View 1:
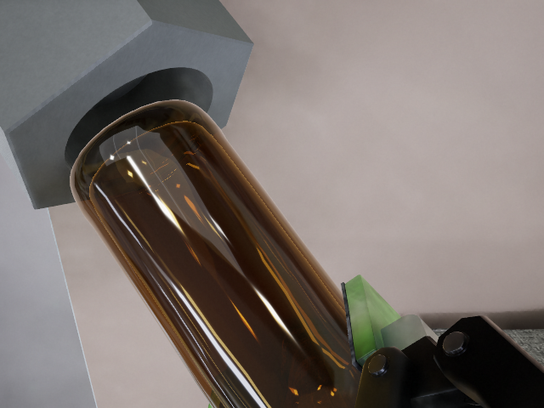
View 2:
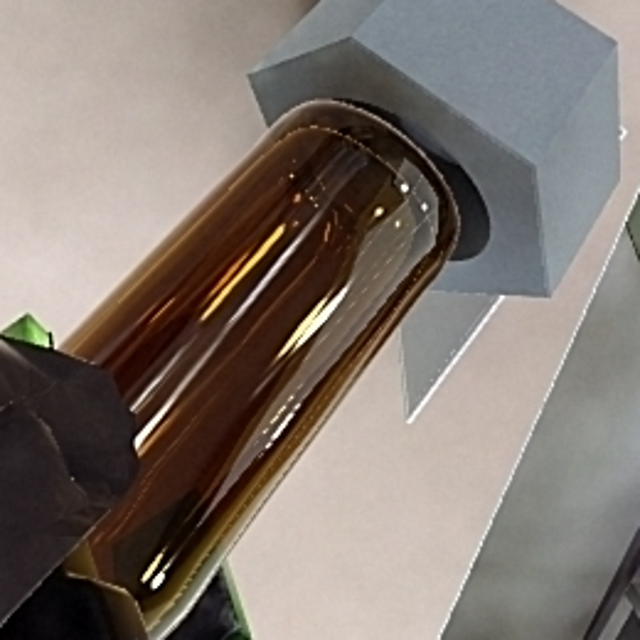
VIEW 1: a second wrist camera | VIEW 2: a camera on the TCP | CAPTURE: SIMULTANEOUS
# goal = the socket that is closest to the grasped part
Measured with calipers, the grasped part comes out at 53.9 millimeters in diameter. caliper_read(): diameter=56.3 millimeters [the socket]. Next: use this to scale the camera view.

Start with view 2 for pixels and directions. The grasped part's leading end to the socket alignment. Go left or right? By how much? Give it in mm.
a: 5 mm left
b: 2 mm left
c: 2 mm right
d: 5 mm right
d
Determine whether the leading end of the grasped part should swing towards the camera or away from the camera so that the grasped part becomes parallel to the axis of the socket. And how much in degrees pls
Away, 2 degrees
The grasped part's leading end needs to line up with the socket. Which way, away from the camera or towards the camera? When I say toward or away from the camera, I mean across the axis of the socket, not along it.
Away
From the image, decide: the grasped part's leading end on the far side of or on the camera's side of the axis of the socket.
Camera's side
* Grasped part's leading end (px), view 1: [135, 145]
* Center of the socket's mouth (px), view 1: [144, 128]
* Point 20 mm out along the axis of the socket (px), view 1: [175, 173]
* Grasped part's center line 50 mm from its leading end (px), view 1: [218, 261]
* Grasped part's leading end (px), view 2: [376, 172]
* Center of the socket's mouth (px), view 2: [390, 183]
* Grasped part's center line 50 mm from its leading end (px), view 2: [246, 323]
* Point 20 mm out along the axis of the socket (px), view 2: [346, 240]
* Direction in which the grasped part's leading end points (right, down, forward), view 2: [0.62, -0.64, 0.46]
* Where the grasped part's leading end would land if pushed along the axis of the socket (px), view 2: [381, 165]
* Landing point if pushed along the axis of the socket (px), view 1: [132, 140]
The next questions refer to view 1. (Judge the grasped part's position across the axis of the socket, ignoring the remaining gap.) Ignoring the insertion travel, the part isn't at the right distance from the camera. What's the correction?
Bring it closer to the camera.
